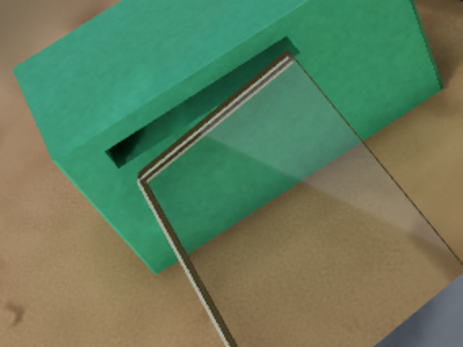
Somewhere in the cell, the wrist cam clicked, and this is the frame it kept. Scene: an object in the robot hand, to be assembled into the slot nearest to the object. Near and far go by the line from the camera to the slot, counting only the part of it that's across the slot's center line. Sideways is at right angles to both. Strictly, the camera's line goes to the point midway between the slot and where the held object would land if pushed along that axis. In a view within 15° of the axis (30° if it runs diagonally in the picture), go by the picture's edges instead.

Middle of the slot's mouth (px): [204, 101]
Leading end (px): [212, 113]
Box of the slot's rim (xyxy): [104, 33, 300, 168]
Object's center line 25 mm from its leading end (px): [253, 175]
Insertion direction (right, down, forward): [-0.46, -0.63, 0.62]
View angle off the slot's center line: 37°
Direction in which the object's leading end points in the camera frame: [-0.49, -0.69, 0.53]
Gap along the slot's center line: 5.7 mm
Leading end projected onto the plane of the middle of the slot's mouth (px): [204, 101]
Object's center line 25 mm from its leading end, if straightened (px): [248, 168]

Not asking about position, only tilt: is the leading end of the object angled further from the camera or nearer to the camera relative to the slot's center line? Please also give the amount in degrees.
6° nearer

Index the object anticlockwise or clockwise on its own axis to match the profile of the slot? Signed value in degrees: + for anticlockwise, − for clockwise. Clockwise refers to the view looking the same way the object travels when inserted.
-11

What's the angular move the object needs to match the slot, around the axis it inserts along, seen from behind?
11 degrees clockwise

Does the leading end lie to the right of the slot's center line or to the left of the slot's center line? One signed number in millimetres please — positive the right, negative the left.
-0.1
